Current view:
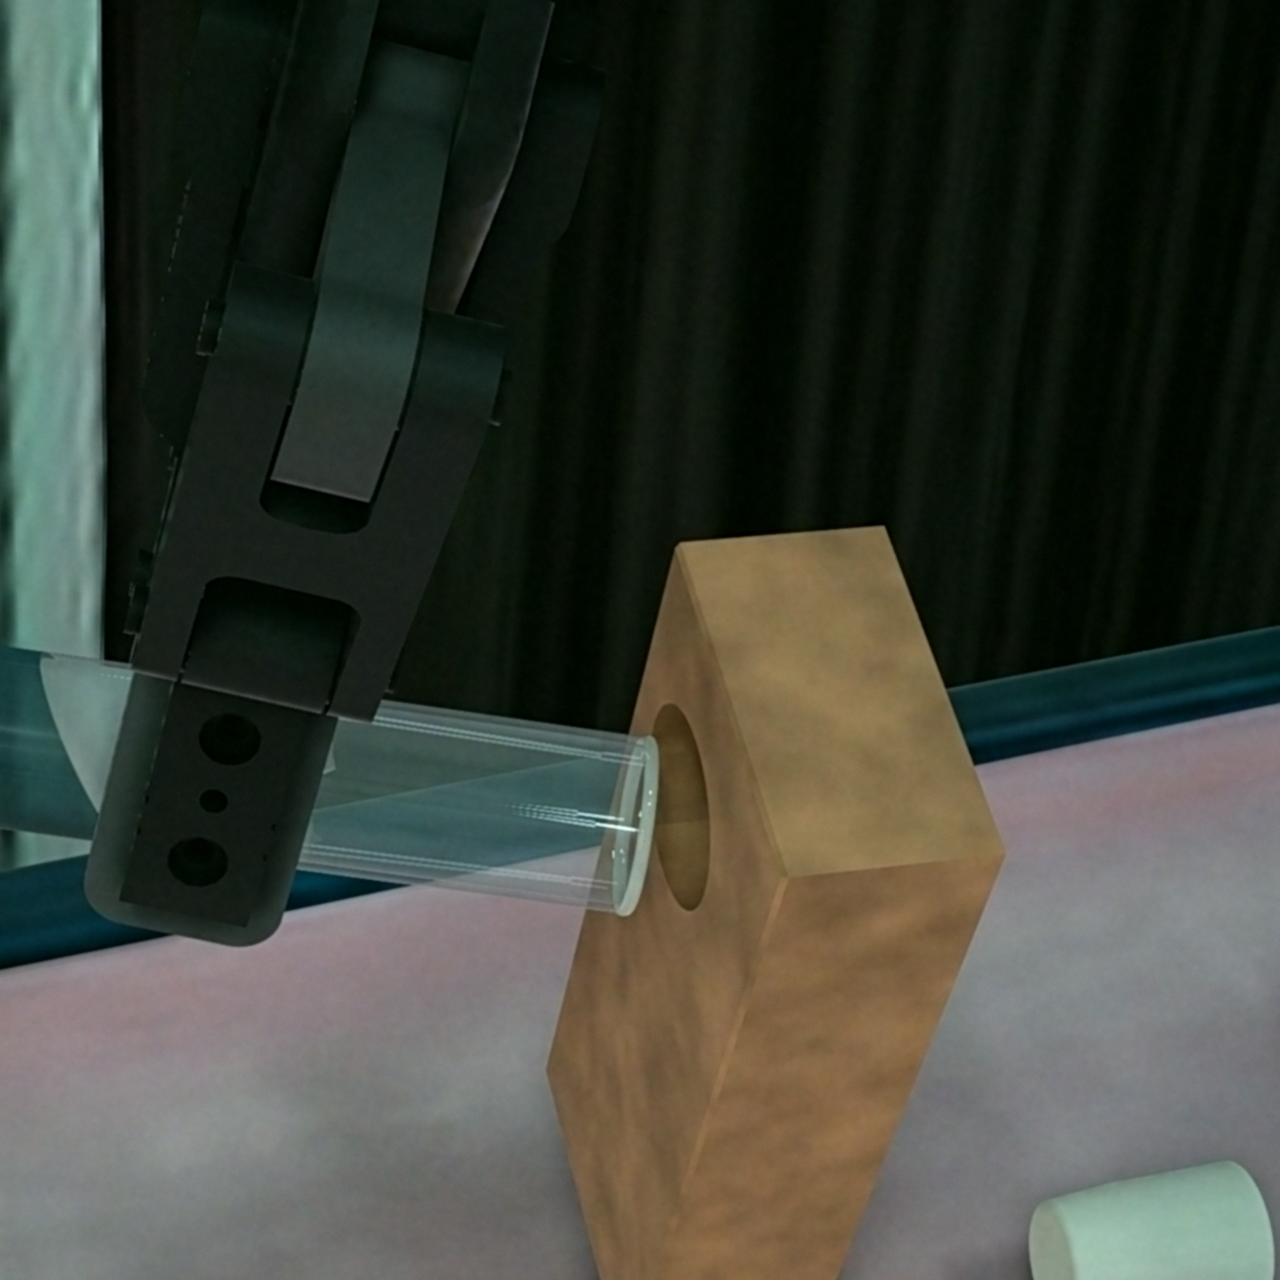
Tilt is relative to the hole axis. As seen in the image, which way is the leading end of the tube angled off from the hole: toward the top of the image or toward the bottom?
bottom
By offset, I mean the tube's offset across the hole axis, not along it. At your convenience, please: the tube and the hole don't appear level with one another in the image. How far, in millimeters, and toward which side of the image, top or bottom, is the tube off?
Toward the bottom, 1.8 mm
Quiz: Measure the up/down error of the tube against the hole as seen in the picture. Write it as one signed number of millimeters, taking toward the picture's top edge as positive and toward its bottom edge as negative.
-1.8 mm
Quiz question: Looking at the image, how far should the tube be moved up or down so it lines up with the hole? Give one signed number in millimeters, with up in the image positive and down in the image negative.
+1.8 mm
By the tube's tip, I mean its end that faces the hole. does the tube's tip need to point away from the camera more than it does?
yes
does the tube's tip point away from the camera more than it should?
no
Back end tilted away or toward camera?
away
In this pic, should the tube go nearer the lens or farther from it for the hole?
Nearer
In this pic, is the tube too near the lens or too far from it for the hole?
Too far
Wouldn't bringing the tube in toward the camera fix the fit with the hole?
Yes
